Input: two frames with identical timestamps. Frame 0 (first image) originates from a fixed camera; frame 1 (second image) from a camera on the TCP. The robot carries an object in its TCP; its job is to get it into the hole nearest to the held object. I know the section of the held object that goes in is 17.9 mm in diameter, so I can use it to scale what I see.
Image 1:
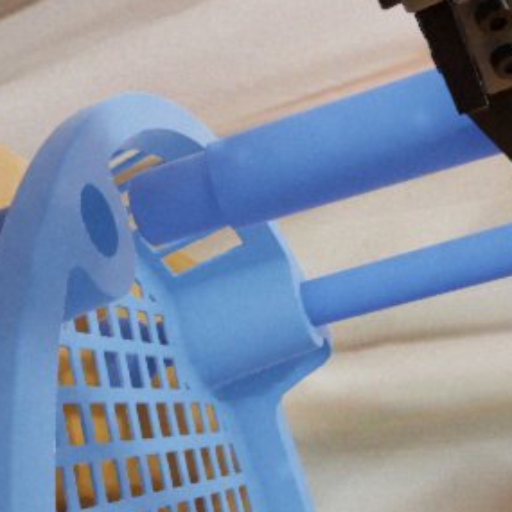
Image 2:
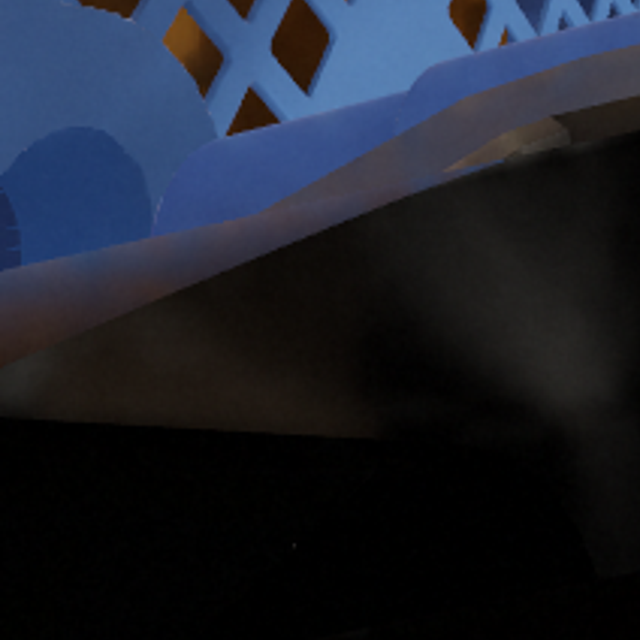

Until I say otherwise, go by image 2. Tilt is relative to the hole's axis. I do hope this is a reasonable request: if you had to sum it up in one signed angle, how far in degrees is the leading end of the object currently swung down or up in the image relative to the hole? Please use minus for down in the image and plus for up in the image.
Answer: -2°
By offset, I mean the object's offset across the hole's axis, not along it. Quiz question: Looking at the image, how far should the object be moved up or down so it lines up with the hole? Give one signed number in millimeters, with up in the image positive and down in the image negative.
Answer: +3.2 mm
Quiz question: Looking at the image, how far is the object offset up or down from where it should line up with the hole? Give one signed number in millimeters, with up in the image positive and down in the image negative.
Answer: -3.2 mm
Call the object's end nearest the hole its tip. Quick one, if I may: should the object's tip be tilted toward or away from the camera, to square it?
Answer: Away
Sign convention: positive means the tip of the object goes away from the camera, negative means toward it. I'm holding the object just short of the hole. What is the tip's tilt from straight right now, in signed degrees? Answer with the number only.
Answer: -2
